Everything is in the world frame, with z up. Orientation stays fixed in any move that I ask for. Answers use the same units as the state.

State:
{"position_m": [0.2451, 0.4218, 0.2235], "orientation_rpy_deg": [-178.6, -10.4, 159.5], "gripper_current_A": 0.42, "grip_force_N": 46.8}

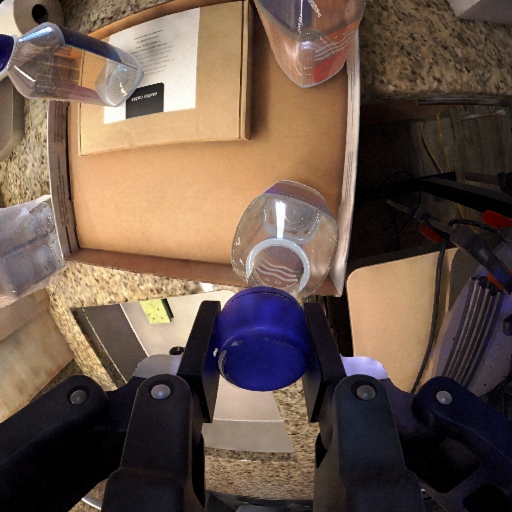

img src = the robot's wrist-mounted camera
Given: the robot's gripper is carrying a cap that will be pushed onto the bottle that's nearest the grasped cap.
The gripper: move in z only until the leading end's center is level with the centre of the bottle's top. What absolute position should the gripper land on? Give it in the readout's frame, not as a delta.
[0.2451, 0.4218, 0.1969]
